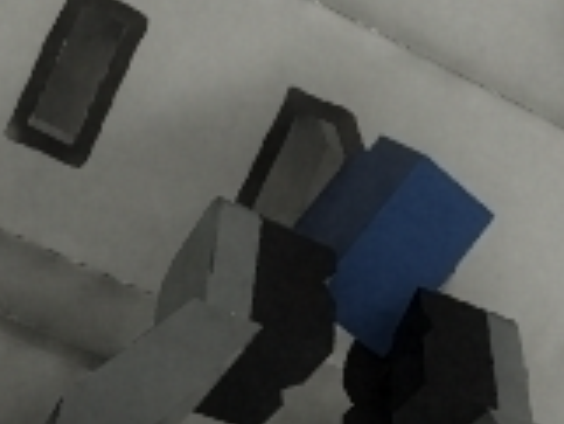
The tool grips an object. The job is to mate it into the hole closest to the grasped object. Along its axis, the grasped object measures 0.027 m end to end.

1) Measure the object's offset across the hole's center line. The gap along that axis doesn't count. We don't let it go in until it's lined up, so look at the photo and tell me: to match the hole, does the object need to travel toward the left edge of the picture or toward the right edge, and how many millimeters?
Toward the left edge, 3.2 mm
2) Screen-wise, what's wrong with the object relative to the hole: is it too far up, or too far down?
It's too far down on the screen.
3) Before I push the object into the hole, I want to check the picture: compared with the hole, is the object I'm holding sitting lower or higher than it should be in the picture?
lower
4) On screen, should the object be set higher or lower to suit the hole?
higher
